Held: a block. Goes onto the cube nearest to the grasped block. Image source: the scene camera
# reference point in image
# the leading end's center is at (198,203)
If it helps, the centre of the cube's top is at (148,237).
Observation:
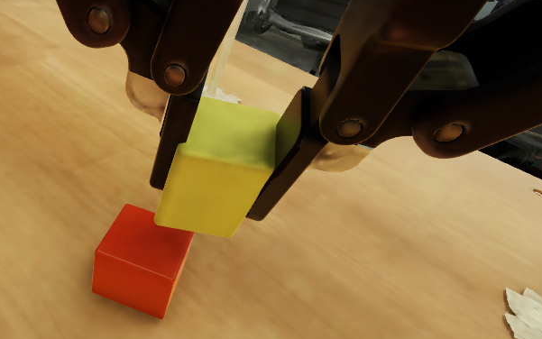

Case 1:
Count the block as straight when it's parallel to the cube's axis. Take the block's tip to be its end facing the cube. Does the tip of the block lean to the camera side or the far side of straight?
It leans to the far side, by 8°.

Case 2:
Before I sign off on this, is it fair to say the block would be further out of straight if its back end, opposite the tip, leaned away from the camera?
No

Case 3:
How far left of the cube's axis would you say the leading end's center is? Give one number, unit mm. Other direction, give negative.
-15.7

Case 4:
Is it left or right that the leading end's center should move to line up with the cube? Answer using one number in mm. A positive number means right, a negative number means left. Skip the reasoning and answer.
-15.7

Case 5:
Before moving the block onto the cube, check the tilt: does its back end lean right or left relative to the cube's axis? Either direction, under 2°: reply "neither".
right

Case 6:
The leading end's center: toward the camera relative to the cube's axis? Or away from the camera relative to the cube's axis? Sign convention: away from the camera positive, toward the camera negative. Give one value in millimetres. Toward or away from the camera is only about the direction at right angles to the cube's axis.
5.2

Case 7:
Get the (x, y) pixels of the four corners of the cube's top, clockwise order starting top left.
(125,201), (197,225), (175,281), (93,250)

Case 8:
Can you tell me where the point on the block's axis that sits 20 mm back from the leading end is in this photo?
(217,164)

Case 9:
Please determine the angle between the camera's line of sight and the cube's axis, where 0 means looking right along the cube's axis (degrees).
44°

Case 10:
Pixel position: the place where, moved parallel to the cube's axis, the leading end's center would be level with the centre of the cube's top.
(188,238)
